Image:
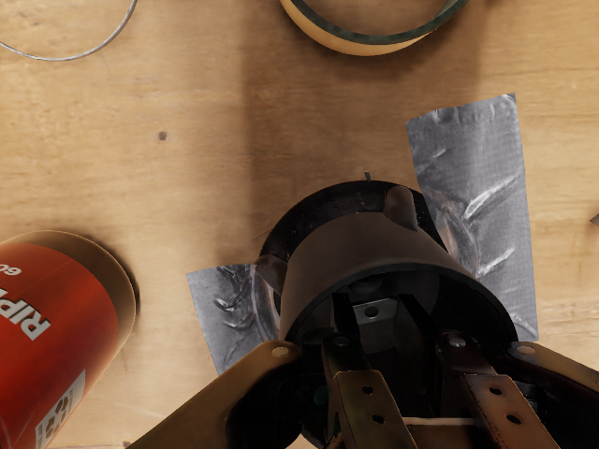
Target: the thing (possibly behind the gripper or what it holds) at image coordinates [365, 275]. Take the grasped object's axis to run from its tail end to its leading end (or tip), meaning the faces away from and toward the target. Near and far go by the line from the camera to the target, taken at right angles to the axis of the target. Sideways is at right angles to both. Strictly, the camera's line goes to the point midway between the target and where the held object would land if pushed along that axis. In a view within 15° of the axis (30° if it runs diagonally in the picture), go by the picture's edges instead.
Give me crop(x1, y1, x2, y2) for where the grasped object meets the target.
crop(320, 230, 430, 340)
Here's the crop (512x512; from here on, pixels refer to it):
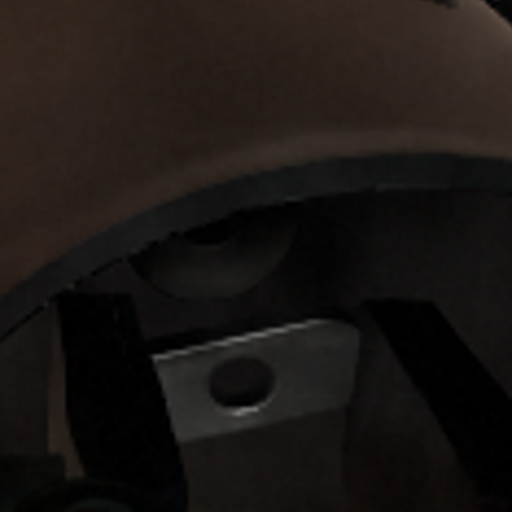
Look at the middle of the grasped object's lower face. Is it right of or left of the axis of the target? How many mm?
Left, 3.7 mm
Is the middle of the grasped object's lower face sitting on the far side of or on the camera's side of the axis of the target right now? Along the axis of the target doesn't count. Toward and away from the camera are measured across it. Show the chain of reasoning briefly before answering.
Leading end at (234, 366), target at (211, 212)
Gap along the axis ≈ 21.0 mm
Pushed straight on, it lands at (196, 269)
Its miss has a component of 47.7 px away from the camera
Scale that way ≈ 9.15 px/mm
Offset = 47.7 / 9.15 = 5.2 mm
=> Far side
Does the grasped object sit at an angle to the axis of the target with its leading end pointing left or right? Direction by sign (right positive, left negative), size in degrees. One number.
3
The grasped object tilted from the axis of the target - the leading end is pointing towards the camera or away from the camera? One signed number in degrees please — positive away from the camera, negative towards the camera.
-5
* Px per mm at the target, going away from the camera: 9.2
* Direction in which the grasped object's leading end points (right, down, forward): [0.00, -0.36, 0.93]
